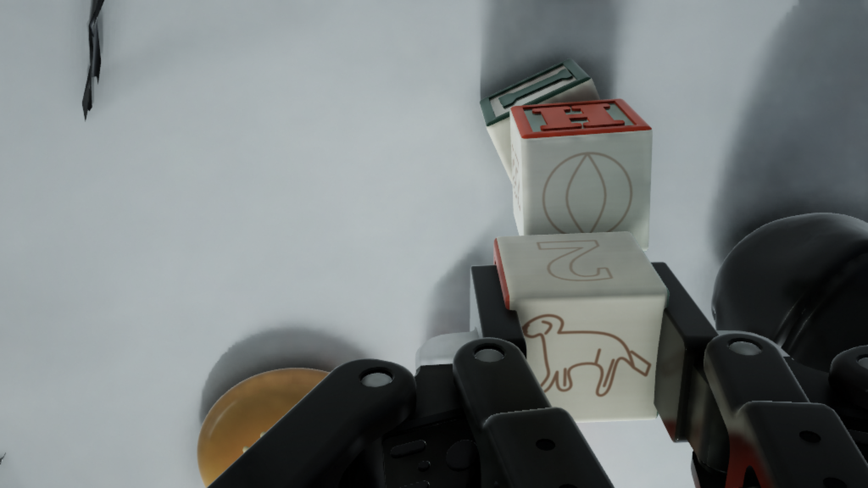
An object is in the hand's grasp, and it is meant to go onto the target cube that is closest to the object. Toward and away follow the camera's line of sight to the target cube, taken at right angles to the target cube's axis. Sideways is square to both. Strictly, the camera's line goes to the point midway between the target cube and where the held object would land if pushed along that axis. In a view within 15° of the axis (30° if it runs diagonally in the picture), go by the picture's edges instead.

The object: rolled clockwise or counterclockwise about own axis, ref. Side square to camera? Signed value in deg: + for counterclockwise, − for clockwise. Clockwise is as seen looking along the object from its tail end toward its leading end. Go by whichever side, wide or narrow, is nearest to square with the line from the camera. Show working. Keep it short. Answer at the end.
Across its leading end, its midline runs from (493, 294) to (628, 289)
Square to the camera, that would run from (497, 314) to (625, 268)
So it's rolled about 20° clockwise
Answer: -20

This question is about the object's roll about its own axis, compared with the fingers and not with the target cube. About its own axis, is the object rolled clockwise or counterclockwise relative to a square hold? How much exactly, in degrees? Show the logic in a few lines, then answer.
Across its leading end, its midline runs from (493, 294) to (628, 289)
Square in the fingers, that would run from (493, 293) to (627, 290)
So it's rolled about 1° counterclockwise
Answer: 1° counterclockwise

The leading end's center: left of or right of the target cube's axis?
Left

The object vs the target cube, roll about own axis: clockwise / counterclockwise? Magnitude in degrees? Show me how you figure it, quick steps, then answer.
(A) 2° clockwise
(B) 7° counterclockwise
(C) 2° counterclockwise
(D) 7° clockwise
Across its leading end, its midline runs from (493, 294) to (628, 289)
Matched to the target cube, that would run from (493, 296) to (628, 287)
So it's rolled about 2° clockwise
Answer: A

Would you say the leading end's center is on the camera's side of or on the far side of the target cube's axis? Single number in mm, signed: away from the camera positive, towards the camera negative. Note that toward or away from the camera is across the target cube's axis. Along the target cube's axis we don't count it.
15.3

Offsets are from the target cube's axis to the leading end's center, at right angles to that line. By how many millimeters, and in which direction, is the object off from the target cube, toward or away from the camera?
15.3 mm away from the camera

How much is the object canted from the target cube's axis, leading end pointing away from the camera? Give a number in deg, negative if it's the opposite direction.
0

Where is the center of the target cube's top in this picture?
(587, 197)

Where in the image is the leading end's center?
(560, 291)

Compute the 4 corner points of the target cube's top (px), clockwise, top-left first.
(520, 136), (654, 126), (649, 253), (524, 262)

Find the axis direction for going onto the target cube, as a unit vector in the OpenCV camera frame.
[0.00, -0.39, 0.92]

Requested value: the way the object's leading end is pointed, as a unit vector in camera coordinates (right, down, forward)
[-0.02, -0.38, 0.92]

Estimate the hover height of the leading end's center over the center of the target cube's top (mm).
9.2

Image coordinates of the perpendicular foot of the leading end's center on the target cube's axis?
(595, 210)

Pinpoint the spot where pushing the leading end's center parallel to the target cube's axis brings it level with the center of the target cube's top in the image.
(554, 274)
